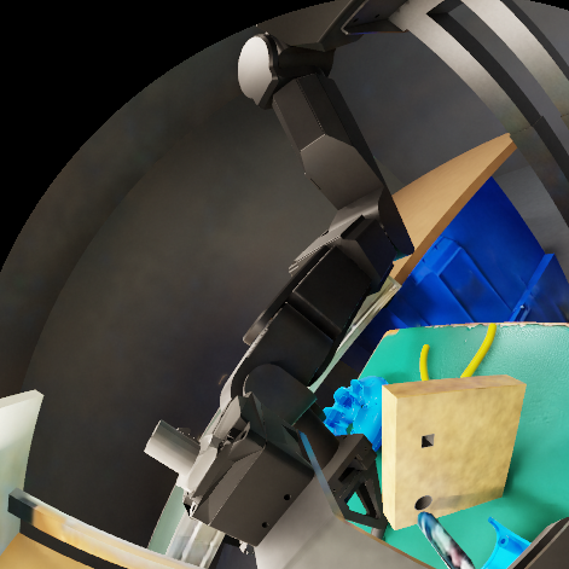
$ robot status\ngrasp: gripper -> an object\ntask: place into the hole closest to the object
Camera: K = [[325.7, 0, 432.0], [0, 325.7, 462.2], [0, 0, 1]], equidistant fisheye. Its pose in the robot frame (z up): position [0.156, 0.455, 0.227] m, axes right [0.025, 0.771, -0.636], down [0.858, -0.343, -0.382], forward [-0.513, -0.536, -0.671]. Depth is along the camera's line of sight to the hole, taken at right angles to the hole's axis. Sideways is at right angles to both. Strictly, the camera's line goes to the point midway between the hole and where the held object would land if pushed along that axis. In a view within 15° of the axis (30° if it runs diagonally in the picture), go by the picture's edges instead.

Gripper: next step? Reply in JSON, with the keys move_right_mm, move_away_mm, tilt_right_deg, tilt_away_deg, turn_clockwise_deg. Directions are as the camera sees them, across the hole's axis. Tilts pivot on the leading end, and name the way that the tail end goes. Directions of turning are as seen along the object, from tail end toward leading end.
{"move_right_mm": 5.8, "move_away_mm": 3.7, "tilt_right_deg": -1, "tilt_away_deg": 0, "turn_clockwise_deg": 0}
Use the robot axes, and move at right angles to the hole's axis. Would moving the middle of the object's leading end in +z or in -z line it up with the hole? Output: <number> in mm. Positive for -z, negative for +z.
5.5
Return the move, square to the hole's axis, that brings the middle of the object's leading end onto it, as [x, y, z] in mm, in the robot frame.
[-2.4, 3.4, -5.5]
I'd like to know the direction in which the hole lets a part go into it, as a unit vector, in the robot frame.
[-0.81, -0.58, 0.00]
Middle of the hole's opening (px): (423, 503)
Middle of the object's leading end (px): (421, 514)
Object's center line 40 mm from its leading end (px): (452, 554)
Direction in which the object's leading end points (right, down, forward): [-0.48, -0.48, 0.73]
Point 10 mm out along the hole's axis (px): (429, 511)
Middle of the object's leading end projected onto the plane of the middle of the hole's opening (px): (414, 505)
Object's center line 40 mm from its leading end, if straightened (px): (452, 555)
